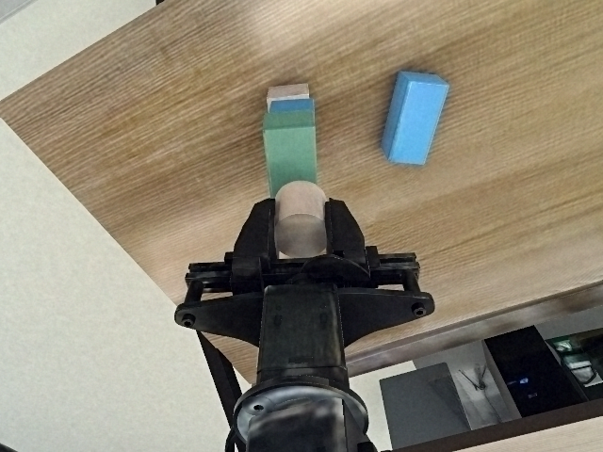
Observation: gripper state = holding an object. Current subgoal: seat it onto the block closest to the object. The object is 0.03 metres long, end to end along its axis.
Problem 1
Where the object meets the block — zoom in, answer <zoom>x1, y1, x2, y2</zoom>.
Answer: <zoom>210, 100, 390, 280</zoom>
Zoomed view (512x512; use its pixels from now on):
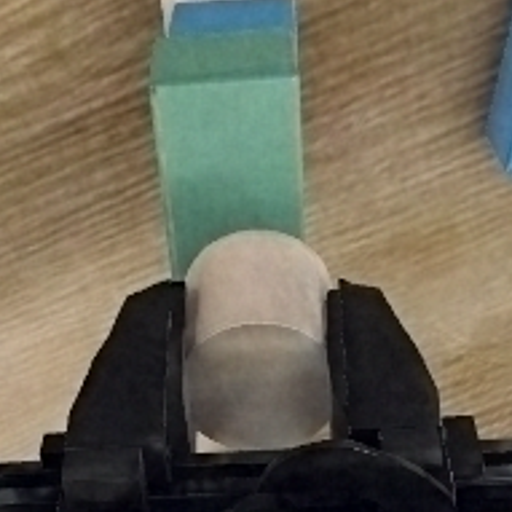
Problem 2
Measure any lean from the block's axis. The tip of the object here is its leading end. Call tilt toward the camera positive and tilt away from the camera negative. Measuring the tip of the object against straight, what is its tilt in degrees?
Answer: +3°
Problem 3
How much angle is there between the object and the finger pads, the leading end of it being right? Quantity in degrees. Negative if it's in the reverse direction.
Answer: 0
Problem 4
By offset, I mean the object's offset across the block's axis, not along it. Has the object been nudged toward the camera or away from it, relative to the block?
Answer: Away from it
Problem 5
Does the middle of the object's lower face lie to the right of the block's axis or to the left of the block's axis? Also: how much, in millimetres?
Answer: 4.7 mm right
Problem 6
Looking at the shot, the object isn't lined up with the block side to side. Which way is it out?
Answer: Right
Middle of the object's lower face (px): (257, 292)
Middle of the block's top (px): (234, 218)
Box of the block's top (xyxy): [148, 74, 309, 342]
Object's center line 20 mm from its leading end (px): (258, 355)
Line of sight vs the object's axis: 34°
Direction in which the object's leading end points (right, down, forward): [-0.01, -0.61, 0.79]
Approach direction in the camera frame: [-0.01, -0.57, 0.82]
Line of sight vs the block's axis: 27°
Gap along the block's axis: 27.9 mm
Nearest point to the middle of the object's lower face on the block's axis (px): (233, 286)
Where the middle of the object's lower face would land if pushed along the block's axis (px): (256, 225)
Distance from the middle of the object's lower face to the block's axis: 4.9 mm
